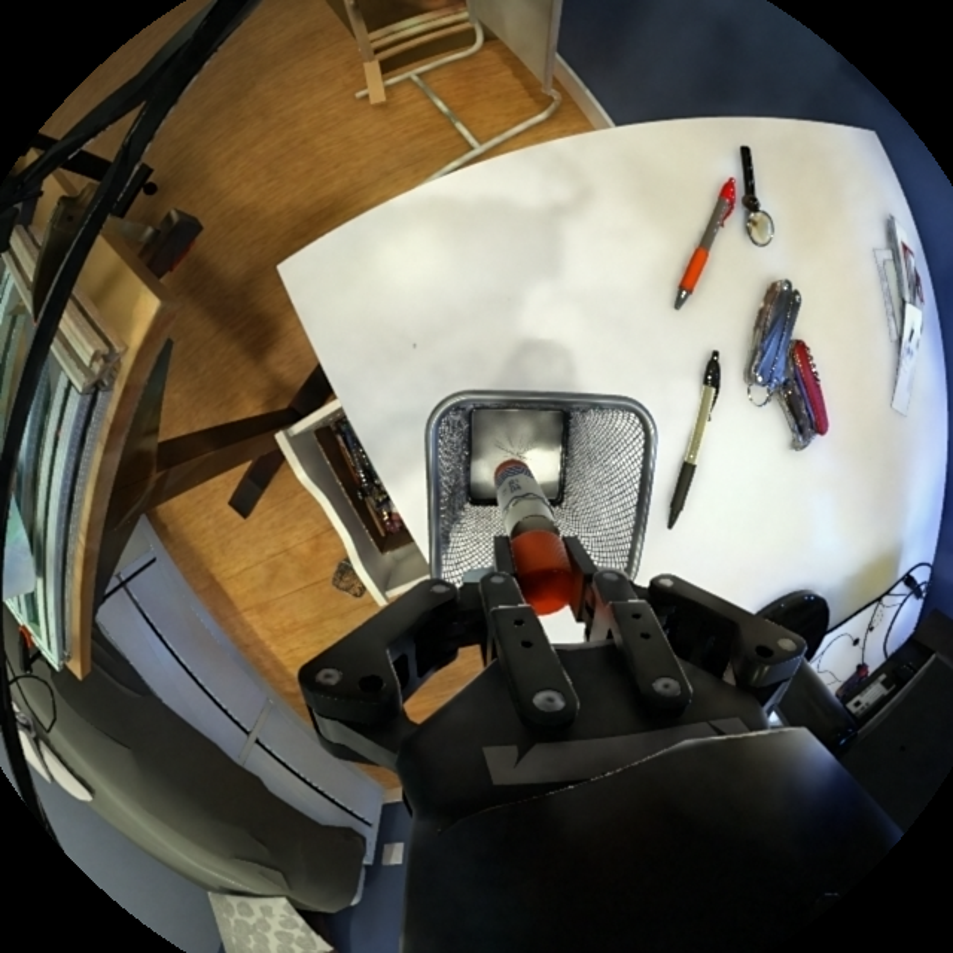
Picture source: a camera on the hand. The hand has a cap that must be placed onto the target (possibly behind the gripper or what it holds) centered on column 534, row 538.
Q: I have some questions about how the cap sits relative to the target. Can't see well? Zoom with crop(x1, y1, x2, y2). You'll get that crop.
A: crop(450, 460, 600, 610)
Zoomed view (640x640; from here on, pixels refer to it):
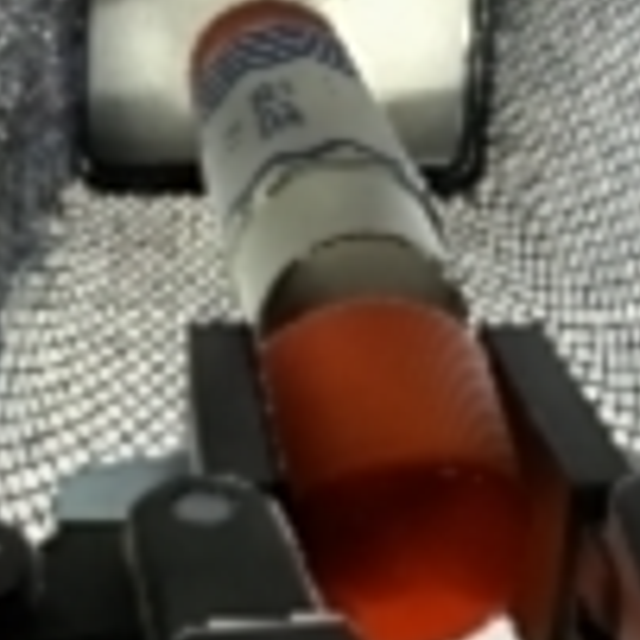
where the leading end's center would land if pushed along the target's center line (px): (350, 363)
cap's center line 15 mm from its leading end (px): (385, 503)
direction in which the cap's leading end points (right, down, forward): [-0.01, -0.44, 0.90]

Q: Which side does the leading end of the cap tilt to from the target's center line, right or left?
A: right

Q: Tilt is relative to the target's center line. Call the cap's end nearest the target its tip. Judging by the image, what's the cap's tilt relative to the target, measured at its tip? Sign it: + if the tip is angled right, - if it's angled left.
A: 3.5°
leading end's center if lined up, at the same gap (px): (377, 375)

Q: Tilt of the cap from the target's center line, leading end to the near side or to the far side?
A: near side

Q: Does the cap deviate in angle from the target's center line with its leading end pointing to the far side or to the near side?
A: near side
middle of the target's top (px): (362, 333)
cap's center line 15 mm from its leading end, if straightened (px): (388, 481)
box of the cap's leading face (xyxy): [232, 297, 493, 506]

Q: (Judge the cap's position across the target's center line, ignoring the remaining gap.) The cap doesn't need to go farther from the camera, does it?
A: No, it doesn't.

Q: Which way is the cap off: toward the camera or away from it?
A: Away from the camera, 3.0 mm.

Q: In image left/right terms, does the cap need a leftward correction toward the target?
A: No

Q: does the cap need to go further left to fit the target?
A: no
